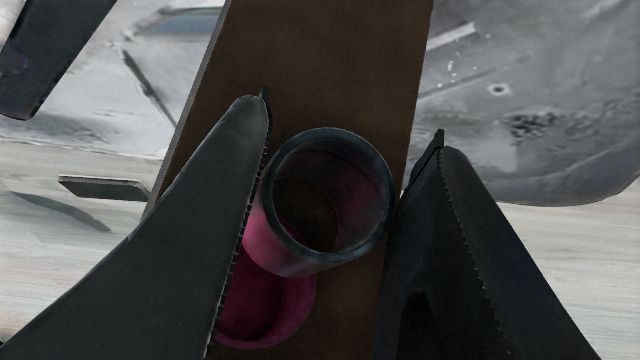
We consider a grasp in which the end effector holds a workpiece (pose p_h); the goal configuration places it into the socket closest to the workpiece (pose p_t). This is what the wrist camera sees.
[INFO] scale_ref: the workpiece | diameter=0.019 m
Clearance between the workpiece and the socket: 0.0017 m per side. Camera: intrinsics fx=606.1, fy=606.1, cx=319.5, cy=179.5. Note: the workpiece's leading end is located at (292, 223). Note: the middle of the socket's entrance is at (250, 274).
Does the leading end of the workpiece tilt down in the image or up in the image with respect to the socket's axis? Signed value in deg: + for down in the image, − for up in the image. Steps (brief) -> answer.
Leading end at (292, 223)
20 mm back along its center line: (323, 199)
If it were straight, that would be at (341, 184)
The difference has a component of 17.4 px down in the image
At about 6.39 px/mm, that's 17.4 / 6.39 = 2.7 mm
Its rear end leans asin(2.7 / 20) = 8° that way, so its leading end points up in the image
So: -8
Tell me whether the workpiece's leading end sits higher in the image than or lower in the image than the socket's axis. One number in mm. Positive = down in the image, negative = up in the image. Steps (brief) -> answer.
Leading end at (292, 223), socket at (250, 274)
Gap along the axis ≈ 4.7 mm
Pushed straight in, it lands at (283, 230)
Its miss has a component of 47.6 px up in the image
Scale that way ≈ 5.48 px/mm
Offset = 47.6 / 5.48 = 8.7 mm
So: -8.7
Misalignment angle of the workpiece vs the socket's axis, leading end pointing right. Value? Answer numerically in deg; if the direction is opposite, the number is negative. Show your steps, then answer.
Leading end at (292, 223)
20 mm back along its center line: (323, 199)
If it were straight, that would be at (341, 184)
The difference has a component of 17.4 px left
At about 6.31 px/mm, that's 17.4 / 6.31 = 2.8 mm
Its rear end leans asin(2.8 / 20) = 8° that way, so its leading end points right
So: +8
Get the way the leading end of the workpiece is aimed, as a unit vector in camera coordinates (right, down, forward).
[-0.27, 0.24, 0.93]
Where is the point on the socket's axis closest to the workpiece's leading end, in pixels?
(258, 268)
